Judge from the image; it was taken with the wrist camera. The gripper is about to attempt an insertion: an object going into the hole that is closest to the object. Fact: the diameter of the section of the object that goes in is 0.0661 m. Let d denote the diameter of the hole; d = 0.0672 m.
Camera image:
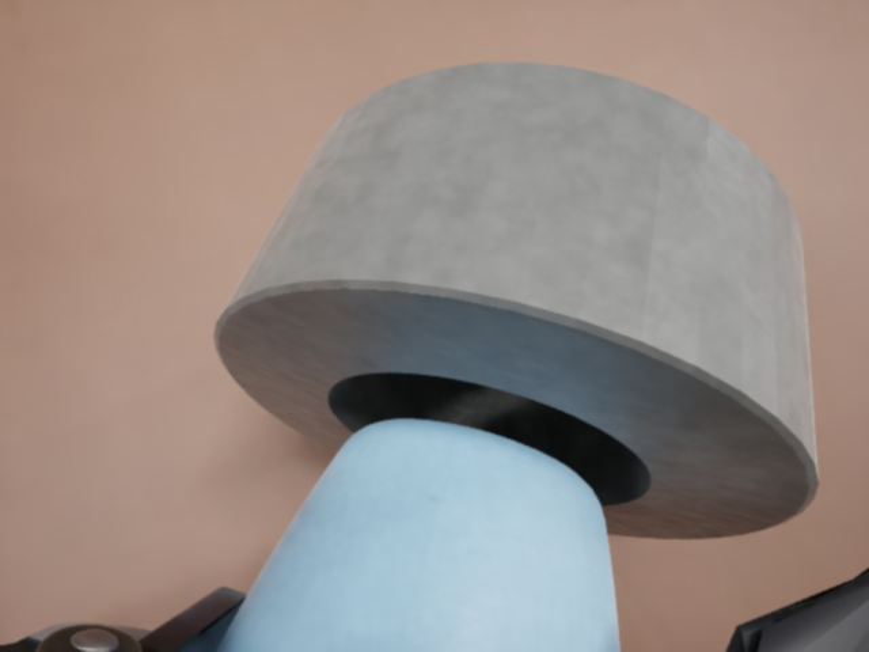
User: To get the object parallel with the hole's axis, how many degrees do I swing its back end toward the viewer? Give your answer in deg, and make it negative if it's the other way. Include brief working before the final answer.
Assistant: If it were straight, the object would be seen about 75° from end-on
It's seen about 74° from end-on
Its back end leans 75 - 74 = 1° toward the viewer, so its leading end points away from the viewer
Answer: -1
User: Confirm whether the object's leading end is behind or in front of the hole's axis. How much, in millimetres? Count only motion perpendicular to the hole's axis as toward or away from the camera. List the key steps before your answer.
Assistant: Leading end at (474, 462), hole at (479, 450)
Gap along the axis ≈ 1.5 mm
Pushed straight in, it lands at (476, 455)
Its miss has a component of 6.0 px away from the viewer
Scale that way ≈ 1.36 px/mm
Offset = 6.0 / 1.36 = 4.4 mm
Answer: behind, 4.4 mm
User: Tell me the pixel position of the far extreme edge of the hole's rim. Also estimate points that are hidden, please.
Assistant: (469, 486)
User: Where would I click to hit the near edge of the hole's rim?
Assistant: (495, 388)
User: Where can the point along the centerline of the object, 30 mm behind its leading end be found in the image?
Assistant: (436, 614)
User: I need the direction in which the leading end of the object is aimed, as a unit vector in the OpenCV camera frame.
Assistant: [0.28, -0.83, 0.48]
